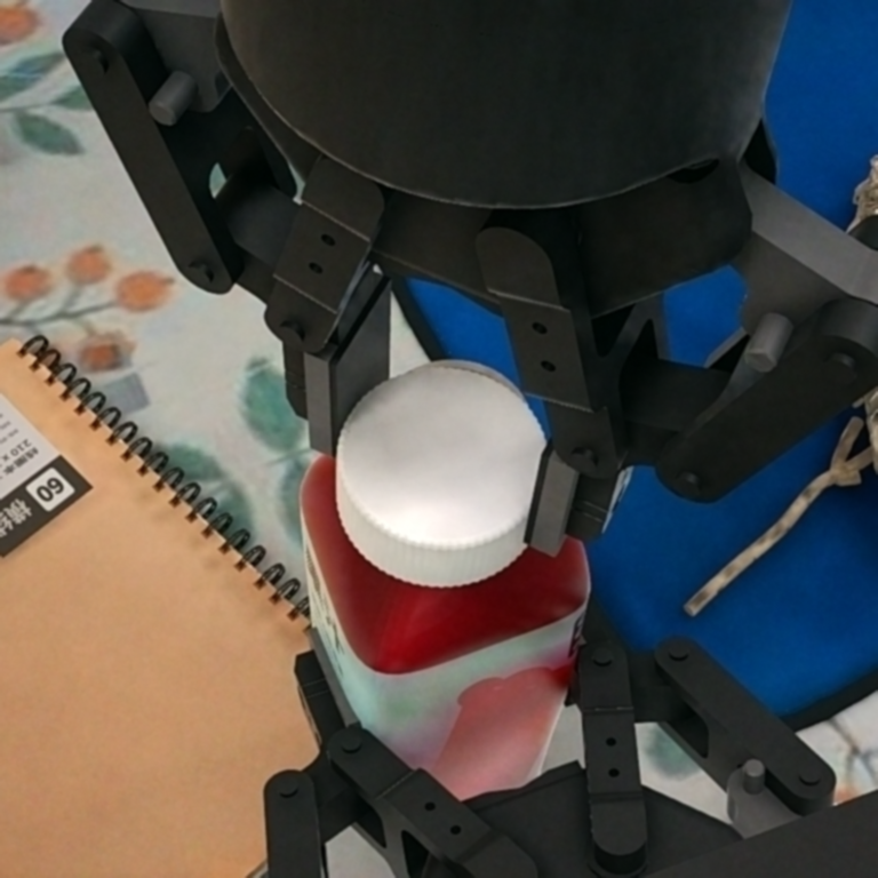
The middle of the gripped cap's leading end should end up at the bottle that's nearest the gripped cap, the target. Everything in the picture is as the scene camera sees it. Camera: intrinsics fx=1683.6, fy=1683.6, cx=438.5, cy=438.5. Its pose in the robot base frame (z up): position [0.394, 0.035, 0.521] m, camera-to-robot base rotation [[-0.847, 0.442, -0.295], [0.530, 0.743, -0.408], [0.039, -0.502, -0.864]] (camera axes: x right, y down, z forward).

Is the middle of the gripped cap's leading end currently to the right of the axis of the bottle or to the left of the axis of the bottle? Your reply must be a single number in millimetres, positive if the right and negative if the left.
-1.7

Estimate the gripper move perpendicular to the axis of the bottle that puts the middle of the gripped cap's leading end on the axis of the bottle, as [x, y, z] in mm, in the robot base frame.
[-13.3, -15.1, 0.0]

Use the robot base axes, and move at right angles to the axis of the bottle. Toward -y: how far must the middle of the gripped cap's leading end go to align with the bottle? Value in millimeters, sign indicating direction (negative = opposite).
+15.1

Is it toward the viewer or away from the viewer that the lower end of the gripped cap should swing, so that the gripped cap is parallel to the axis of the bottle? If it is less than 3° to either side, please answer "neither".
neither

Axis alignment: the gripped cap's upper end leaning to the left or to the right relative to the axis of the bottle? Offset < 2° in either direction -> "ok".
ok

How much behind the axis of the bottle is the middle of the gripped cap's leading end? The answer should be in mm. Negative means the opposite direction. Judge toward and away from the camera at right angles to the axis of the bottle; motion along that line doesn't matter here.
-20.1

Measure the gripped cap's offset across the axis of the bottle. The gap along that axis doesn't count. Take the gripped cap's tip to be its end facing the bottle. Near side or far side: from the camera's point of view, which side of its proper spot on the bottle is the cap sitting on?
Near side

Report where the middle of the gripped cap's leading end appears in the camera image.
(439,495)

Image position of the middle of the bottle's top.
(454,425)

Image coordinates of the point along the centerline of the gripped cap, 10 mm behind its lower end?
(441,469)

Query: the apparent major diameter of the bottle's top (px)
159

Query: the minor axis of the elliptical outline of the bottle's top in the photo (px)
137

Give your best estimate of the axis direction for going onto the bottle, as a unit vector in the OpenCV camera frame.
[-0.04, 0.50, 0.86]

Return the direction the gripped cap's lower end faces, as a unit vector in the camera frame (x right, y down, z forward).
[-0.04, 0.52, 0.85]

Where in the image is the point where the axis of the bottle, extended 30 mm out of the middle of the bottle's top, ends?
(461,345)

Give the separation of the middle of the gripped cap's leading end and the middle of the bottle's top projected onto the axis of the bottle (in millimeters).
6.3

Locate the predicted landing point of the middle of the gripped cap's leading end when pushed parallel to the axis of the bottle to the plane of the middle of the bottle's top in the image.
(438,509)

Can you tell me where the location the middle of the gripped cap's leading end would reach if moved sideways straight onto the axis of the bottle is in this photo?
(455,409)
